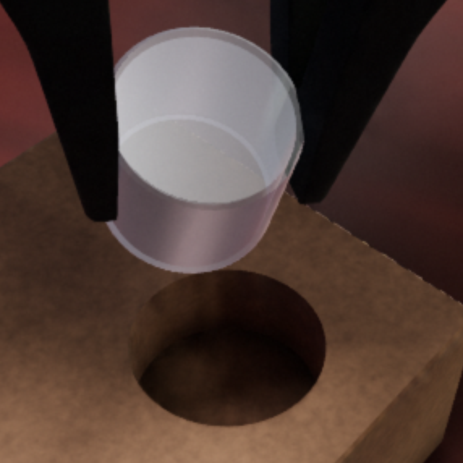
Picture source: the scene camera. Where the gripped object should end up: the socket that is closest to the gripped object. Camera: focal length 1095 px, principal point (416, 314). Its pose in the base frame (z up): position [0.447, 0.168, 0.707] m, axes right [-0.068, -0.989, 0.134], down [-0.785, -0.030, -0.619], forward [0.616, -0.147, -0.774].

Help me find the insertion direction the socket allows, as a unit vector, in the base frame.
[0.00, 0.00, -1.00]
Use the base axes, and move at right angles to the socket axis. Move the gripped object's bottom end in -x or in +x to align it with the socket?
-x
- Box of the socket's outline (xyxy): [127, 269, 326, 426]
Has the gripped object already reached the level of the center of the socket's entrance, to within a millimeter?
No
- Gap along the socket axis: 14 mm
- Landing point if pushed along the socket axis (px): (189, 255)
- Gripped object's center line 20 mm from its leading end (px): (202, 131)
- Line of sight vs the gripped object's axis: 23.6°
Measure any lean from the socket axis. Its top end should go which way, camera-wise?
Away from the camera.
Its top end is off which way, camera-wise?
Toward the camera.
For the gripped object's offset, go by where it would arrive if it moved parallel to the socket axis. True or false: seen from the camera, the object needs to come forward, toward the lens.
True
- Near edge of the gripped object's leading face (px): (184, 273)
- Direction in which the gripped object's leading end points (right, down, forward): [-0.29, 0.29, 0.91]
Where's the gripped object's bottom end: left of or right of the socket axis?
Left
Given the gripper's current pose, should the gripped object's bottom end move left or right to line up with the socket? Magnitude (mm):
Right, 5 mm
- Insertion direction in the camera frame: [-0.13, 0.62, 0.77]
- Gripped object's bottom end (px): (187, 191)
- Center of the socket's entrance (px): (228, 343)
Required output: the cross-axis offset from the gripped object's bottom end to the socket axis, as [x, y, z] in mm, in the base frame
[-16.8, -6.5, 0.0]
